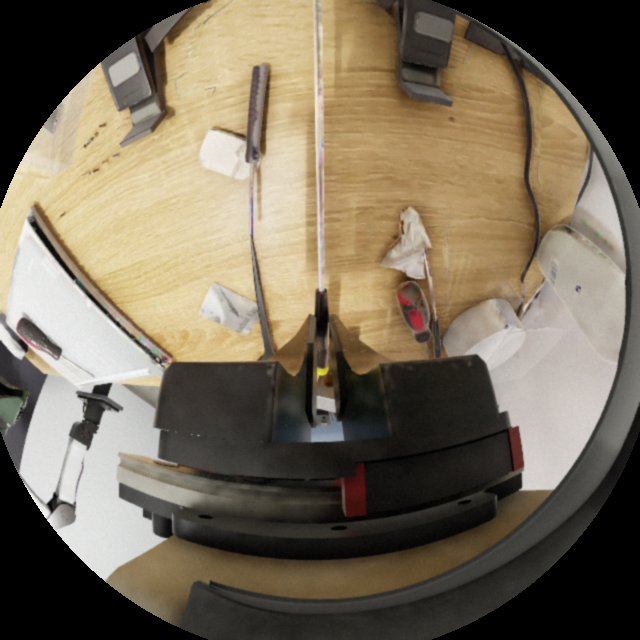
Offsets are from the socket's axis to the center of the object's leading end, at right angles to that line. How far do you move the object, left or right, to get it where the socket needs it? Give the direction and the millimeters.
6 mm right

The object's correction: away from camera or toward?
Toward the camera.

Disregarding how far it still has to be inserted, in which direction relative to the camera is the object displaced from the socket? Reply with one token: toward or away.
away

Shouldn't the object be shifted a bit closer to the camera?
Yes
